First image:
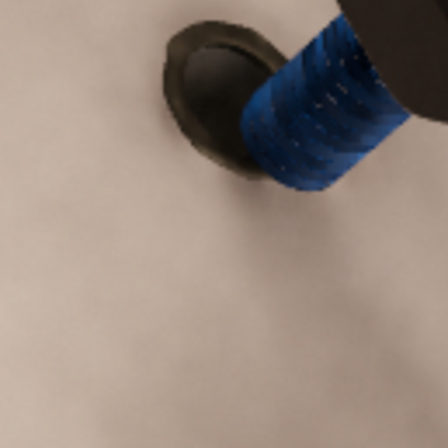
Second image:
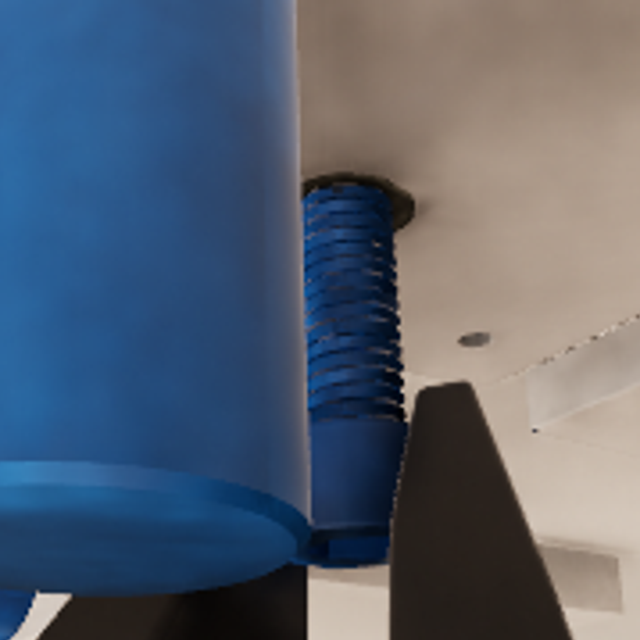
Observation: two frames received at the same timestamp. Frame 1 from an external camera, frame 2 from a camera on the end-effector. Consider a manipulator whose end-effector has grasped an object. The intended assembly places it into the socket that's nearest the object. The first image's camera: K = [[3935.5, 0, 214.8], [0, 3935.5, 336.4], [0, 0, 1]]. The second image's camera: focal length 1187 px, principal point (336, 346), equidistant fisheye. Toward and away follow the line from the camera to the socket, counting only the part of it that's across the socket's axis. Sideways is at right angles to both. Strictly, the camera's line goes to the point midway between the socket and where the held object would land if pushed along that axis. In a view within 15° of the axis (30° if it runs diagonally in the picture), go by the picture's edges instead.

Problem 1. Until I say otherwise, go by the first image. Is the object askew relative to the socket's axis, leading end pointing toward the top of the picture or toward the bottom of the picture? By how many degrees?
1° down
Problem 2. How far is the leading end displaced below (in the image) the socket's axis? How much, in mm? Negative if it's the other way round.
4.4
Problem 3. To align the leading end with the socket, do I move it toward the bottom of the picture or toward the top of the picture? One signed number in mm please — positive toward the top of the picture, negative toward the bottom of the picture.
4.4
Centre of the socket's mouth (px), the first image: (239, 99)
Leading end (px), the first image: (291, 140)
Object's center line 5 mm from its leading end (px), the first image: (332, 103)
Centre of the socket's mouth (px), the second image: (340, 212)
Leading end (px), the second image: (341, 208)
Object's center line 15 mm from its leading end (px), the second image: (349, 381)
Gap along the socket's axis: 2.3 mm
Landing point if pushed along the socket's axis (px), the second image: (340, 184)
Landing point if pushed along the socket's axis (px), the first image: (272, 156)
